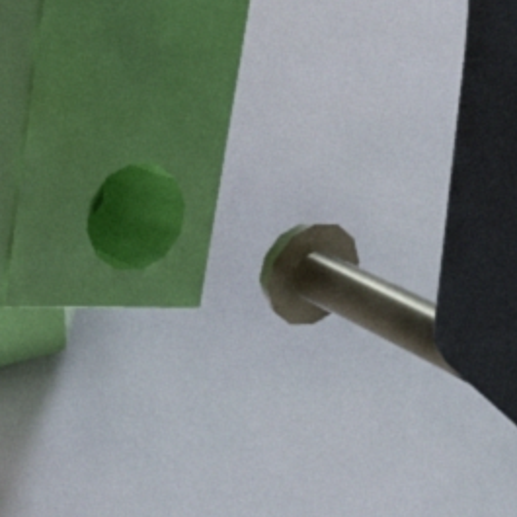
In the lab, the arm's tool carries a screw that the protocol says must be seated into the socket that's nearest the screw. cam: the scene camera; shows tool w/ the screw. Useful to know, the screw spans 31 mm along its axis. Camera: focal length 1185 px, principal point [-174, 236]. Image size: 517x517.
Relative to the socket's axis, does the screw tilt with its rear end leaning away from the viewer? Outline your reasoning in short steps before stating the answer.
Leading end at [292, 264]
10 mm back along its center line: [368, 301]
If it were straight, that would be at [367, 292]
The difference has a component of 4.9 px away from the viewer
At about 8.71 px/mm, that's 4.9 / 8.71 = 0.6 mm
Its rear end leans asin(0.6 / 10) = 3° that way, so its leading end points toward the viewer
Answer: Yes

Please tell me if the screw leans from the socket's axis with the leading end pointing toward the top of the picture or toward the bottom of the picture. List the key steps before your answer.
Leading end at [292, 264]
10 mm back along its center line: [368, 301]
If it were straight, that would be at [367, 292]
The difference has a component of 7.9 px toward the bottom of the picture
At about 11.33 px/mm, that's 7.9 / 11.33 = 0.7 mm
Its rear end leans asin(0.7 / 10) = 4° that way, so its leading end points toward the top of the picture
Answer: Up

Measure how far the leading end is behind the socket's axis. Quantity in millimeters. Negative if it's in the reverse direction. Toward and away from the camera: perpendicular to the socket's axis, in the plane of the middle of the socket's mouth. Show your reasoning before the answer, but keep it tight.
Leading end at [292, 264], socket at [136, 217]
Gap along the axis ≈ 28.7 mm
Pushed straight in, it lands at [133, 204]
Its miss has a component of 7.7 px toward the viewer
Scale that way ≈ 7.12 px/mm
Offset = 7.7 / 7.12 = 1.1 mm
Answer: -1.1
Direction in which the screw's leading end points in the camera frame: [-0.32, -0.31, 0.90]
